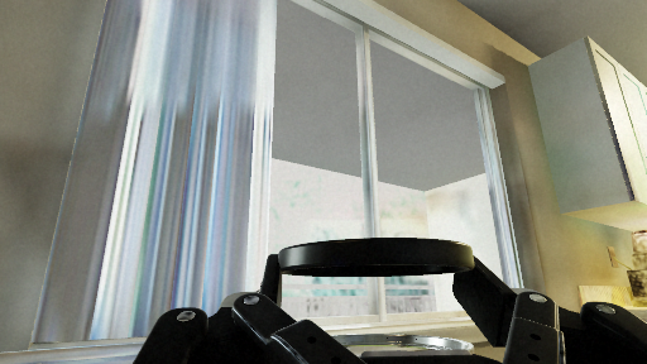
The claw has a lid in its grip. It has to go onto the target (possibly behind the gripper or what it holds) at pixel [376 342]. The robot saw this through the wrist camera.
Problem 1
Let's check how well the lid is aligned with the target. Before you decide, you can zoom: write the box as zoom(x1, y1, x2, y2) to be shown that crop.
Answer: zoom(160, 14, 510, 364)
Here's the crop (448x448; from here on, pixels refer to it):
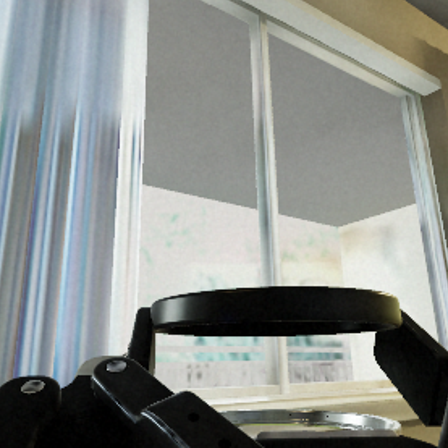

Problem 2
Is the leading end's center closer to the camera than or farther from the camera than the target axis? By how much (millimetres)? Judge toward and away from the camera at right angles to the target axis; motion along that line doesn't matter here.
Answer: Hard to tell from this view: somewhere between 17.0 mm closer and 1.0 mm farther. I'd look again from closer, or from another side.

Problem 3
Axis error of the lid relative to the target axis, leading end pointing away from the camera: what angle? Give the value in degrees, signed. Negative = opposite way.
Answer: 0.1

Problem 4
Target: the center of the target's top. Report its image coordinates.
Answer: x=276, y=420

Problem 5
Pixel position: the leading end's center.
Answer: x=272, y=331

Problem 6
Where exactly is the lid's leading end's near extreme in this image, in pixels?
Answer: x=271, y=321

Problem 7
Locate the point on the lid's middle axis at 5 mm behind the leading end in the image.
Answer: x=271, y=315

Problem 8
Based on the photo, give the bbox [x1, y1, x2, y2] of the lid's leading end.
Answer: [150, 320, 402, 337]

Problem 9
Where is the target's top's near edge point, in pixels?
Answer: x=277, y=439

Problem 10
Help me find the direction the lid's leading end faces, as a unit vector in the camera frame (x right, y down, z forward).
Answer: [0.01, 0.95, -0.31]

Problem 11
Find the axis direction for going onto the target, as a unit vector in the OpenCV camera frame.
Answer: [0.01, 0.95, -0.31]

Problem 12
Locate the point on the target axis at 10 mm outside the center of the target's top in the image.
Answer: x=275, y=388

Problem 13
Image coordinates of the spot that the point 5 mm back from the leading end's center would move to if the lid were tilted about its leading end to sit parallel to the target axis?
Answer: x=271, y=315

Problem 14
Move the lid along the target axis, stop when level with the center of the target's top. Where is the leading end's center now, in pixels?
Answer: x=276, y=422
